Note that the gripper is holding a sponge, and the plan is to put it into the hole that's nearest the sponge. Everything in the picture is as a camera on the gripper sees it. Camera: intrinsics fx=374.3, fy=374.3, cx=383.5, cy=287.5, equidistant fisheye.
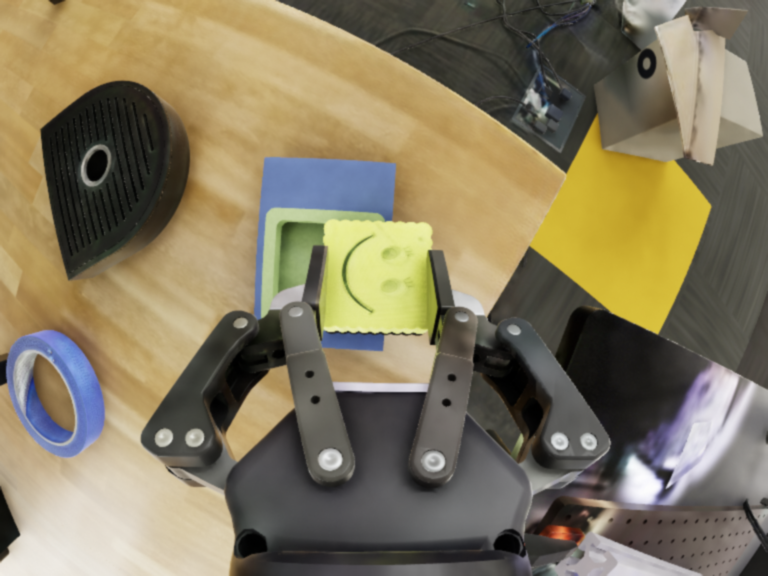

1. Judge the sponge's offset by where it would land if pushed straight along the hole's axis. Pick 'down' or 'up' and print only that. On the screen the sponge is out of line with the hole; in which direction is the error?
down
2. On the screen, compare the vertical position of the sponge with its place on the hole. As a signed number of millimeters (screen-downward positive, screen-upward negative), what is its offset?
+6.6 mm
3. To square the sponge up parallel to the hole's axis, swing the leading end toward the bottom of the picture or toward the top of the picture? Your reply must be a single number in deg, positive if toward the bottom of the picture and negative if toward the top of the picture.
-20
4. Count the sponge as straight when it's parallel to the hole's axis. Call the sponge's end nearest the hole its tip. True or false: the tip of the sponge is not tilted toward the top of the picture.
True
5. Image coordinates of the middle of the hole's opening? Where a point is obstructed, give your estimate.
(321, 270)
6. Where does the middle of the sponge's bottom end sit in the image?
(375, 284)
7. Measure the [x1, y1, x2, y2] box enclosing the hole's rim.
[272, 219, 373, 321]
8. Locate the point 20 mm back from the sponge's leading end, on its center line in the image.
(377, 272)
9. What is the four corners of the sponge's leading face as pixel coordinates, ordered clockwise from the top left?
(327, 236), (425, 239), (426, 336), (322, 333)
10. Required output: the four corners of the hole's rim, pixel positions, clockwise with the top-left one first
(276, 219), (373, 224), (366, 321), (272, 315)
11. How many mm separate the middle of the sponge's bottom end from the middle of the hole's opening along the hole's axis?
Hard to tell from nearly end-on: about 0 to 18 mm. A look from the side would settle it.
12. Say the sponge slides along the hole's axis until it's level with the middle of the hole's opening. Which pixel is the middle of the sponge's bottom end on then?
(375, 282)
